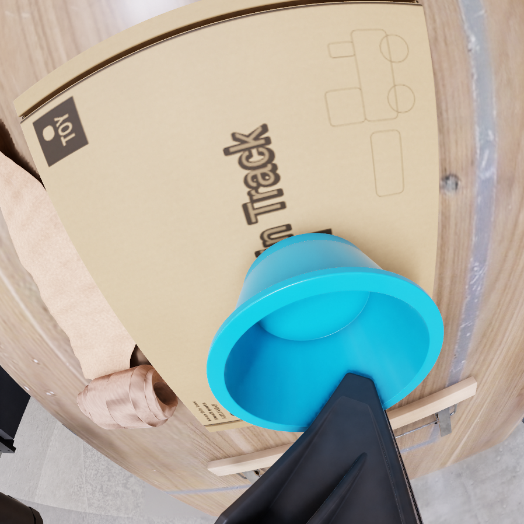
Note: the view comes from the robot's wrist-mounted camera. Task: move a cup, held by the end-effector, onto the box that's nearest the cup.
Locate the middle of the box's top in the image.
[271, 281]

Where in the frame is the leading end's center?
[309, 292]

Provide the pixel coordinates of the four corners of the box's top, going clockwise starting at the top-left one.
[18, 121], [423, 2], [421, 376], [203, 426]

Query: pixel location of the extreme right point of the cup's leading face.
[372, 280]

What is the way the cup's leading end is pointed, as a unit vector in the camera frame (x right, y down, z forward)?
[-0.14, -0.62, 0.78]

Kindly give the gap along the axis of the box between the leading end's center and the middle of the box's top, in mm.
1.3 mm

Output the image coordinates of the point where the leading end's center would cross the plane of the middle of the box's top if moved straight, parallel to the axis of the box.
[309, 291]

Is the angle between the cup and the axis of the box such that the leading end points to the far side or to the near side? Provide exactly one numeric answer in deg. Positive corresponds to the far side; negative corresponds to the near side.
-1

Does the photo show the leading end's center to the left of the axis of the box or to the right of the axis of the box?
right

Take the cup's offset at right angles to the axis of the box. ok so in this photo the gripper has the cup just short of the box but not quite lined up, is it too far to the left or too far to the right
too far to the right

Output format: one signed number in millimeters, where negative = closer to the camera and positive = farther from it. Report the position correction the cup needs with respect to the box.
-8.2

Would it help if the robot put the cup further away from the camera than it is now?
No

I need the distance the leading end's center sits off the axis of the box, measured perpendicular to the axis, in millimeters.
16.2 mm
